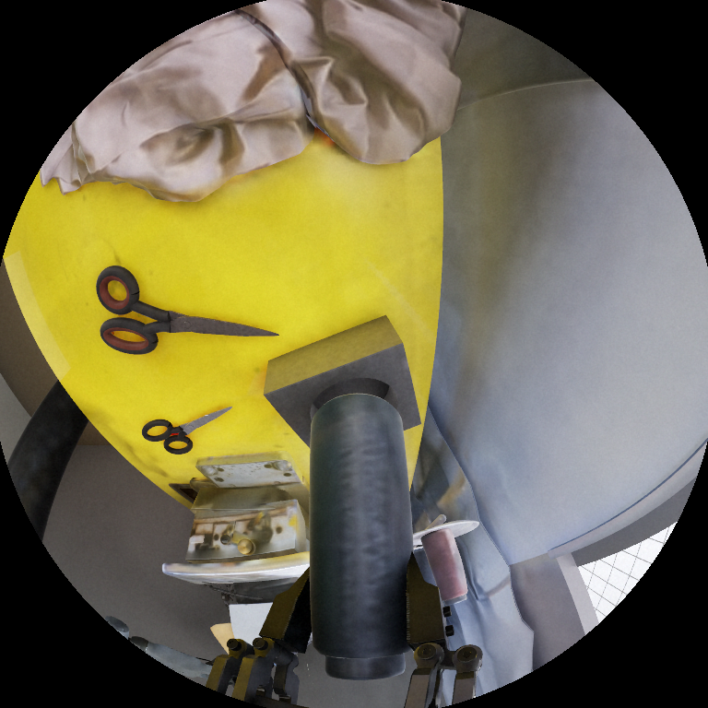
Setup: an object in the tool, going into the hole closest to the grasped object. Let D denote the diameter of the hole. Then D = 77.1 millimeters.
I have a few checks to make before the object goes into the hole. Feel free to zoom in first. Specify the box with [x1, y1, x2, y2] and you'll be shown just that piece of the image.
[170, 278, 600, 708]
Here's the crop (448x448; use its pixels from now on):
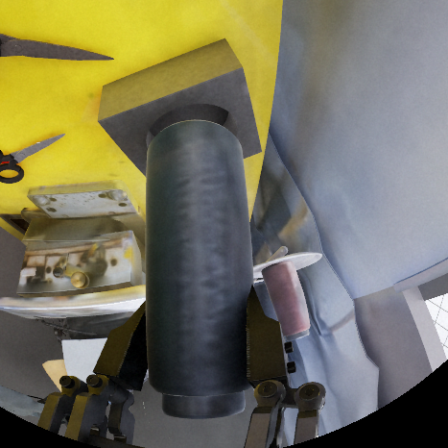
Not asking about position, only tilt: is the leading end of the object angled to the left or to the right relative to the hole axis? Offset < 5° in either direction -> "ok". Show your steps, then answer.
Leading end at (194, 154)
50 mm back along its center line: (196, 207)
If it were straight, that would be at (208, 211)
The difference has a component of 10.1 px to the left
At about 1.53 px/mm, that's 10.1 / 1.53 = 6.6 mm
Its rear end leans asin(6.6 / 50) = 8° that way, so its leading end points to the right
Answer: right
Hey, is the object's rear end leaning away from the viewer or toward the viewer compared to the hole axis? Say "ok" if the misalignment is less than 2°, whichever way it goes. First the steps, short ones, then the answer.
Leading end at (194, 154)
50 mm back along its center line: (196, 207)
If it were straight, that would be at (208, 211)
The difference has a component of 4.9 px toward the viewer
At about 0.62 px/mm, that's 4.9 / 0.62 = 7.9 mm
Its rear end leans asin(7.9 / 50) = 9° that way, so its leading end points away from the viewer
Answer: toward
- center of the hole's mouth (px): (193, 139)
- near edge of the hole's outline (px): (185, 105)
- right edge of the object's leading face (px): (239, 147)
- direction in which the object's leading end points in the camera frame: [-0.01, -0.47, 0.88]
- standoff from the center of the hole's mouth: 16.1 mm
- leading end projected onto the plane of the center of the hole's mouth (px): (191, 139)
